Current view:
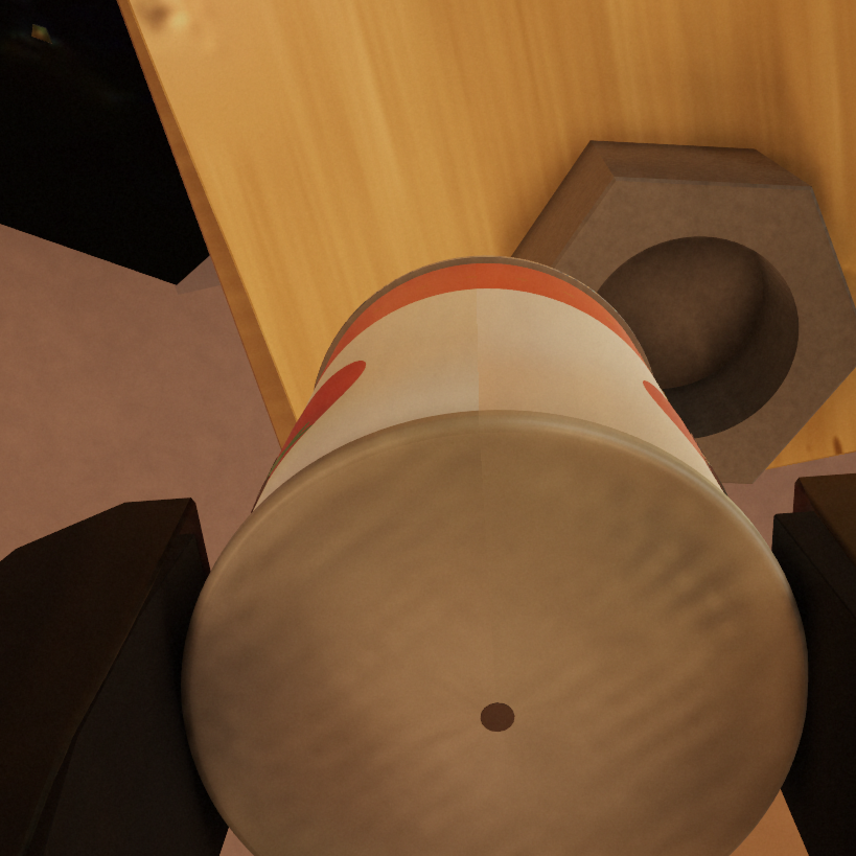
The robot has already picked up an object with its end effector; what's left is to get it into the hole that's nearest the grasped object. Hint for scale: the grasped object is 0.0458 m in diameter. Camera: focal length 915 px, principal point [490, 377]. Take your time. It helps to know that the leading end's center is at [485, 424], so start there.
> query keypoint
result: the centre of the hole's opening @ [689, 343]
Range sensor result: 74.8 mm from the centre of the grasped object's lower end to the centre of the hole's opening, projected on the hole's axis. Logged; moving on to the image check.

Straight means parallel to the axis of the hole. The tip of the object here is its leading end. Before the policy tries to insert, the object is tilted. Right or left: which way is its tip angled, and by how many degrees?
Left, 2 degrees
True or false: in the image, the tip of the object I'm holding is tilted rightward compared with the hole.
False
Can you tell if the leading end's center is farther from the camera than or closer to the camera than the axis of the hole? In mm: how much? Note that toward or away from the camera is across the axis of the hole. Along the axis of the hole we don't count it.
33.2 mm closer
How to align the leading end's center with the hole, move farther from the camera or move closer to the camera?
Farther
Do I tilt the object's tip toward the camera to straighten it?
Yes.
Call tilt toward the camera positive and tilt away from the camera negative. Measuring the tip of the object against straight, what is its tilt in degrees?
-6°
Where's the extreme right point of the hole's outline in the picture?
[796, 307]
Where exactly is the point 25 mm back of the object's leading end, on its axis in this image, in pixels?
[488, 509]
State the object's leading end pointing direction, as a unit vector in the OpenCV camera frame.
[-0.02, -0.31, 0.95]
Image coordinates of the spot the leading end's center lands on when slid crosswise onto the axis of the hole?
[801, 541]
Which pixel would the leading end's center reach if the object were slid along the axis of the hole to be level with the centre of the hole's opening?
[481, 259]
